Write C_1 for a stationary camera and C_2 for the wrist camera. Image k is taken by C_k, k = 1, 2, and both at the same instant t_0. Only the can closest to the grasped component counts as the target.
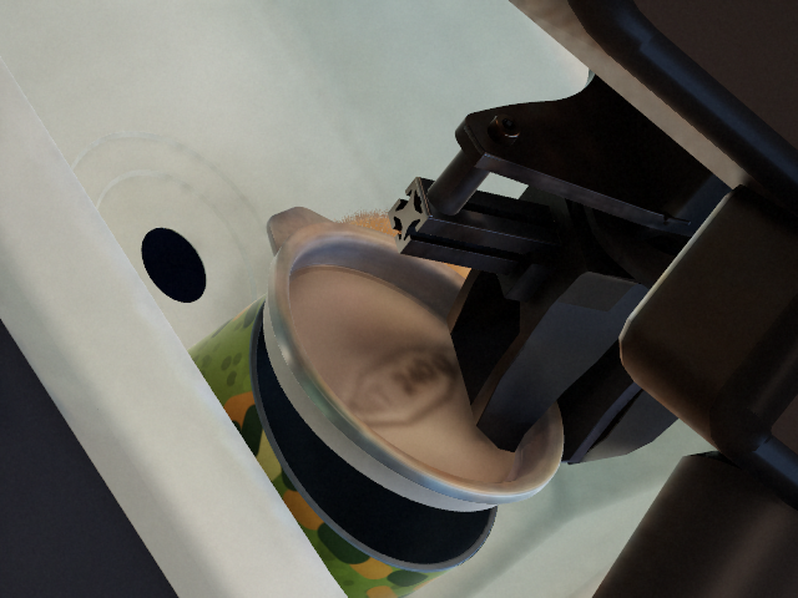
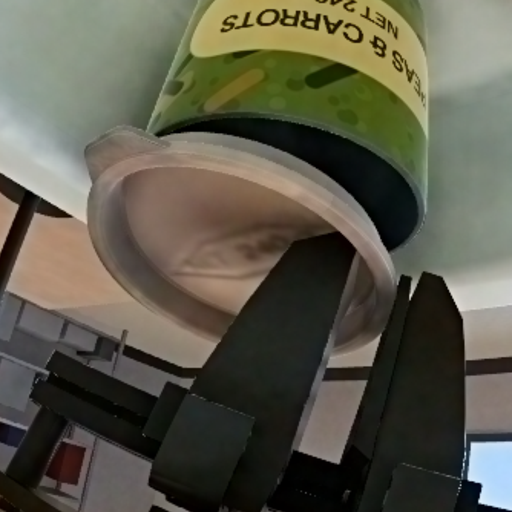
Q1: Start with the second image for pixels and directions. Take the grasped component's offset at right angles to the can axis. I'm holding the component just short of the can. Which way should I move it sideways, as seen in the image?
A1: Right.
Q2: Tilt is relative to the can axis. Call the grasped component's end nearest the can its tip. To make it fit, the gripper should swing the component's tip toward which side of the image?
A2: Left
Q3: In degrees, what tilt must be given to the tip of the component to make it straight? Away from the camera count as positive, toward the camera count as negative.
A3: -11°
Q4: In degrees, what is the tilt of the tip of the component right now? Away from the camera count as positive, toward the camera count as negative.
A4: +11°
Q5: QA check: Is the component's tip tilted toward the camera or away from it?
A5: The tip is tilted 11° away from the camera.
